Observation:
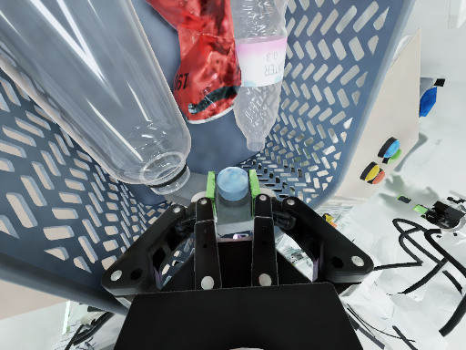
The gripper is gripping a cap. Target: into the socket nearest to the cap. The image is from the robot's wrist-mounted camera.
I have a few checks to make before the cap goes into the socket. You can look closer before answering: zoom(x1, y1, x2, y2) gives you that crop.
zoom(160, 140, 260, 240)
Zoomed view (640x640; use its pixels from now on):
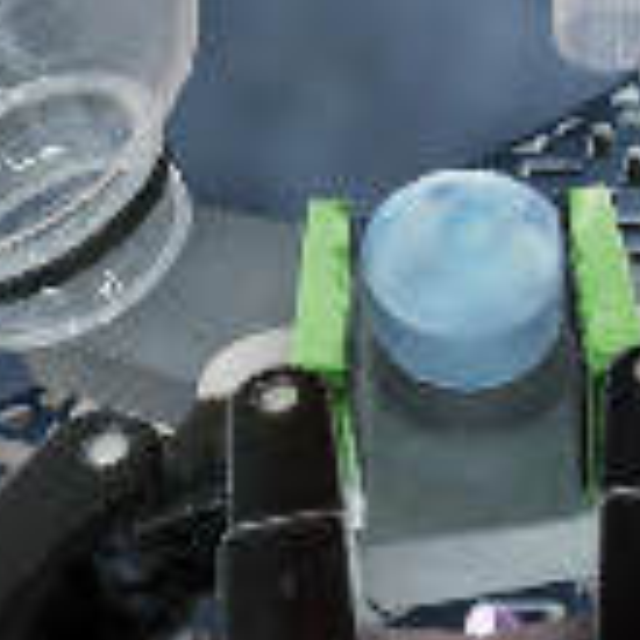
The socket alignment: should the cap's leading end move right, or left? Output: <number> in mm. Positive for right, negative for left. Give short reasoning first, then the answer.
Leading end at (467, 310), socket at (473, 351)
Gap along the axis ≈ 9.7 mm
Pushed straight in, it lands at (473, 352)
Its miss has a component of 0.1 px right
Scale that way ≈ 6.08 px/mm
Offset = 0.1 / 6.08 = 0.0 mm
Answer: 0.0
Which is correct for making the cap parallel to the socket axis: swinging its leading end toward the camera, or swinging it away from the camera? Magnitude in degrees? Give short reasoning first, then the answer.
If it were straight, the cap would be seen about 45° from end-on
It's seen about 33° from end-on
Its tail end leans 45 - 33 = 12° toward the camera, so its leading end points away from the camera
Answer: 12 degrees toward
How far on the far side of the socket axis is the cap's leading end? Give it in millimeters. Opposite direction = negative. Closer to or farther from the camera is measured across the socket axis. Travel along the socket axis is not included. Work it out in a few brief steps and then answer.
Leading end at (467, 310), socket at (473, 351)
Gap along the axis ≈ 9.7 mm
Pushed straight in, it lands at (473, 352)
Its miss has a component of 1.1 px toward the camera
Scale that way ≈ 4.5 px/mm
Offset = 1.1 / 4.5 = 0.2 mm
Answer: -0.2
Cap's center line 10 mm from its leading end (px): (466, 273)
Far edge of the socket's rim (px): (463, 279)
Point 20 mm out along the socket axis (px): (461, 261)
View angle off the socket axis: 43 degrees
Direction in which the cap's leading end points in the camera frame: [0.02, 0.62, 0.79]
